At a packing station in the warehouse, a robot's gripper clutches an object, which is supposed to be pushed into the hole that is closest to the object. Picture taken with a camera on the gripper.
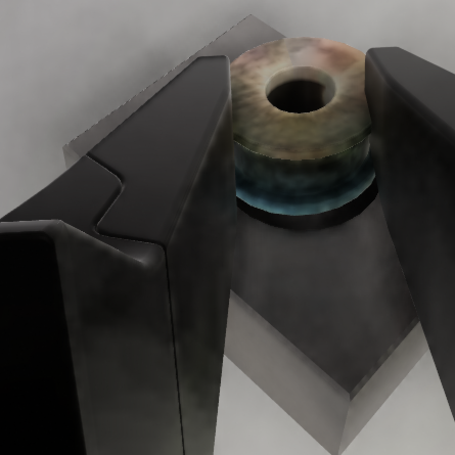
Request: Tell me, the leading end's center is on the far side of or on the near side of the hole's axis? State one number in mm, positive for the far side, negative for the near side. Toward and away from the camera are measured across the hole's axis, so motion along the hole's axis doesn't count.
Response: -2.8

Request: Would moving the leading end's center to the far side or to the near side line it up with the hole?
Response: far side

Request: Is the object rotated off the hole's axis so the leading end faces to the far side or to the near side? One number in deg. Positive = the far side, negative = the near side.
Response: -5

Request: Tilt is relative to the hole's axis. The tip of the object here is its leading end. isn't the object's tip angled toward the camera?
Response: yes
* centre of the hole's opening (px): (299, 158)
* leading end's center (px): (299, 152)
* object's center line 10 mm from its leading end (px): (295, 98)
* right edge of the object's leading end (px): (382, 154)
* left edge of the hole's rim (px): (214, 148)
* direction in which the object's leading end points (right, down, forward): [0.09, 0.80, 0.59]
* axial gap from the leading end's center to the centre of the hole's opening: 4.8 mm
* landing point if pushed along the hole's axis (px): (296, 174)
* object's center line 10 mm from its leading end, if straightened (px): (303, 103)
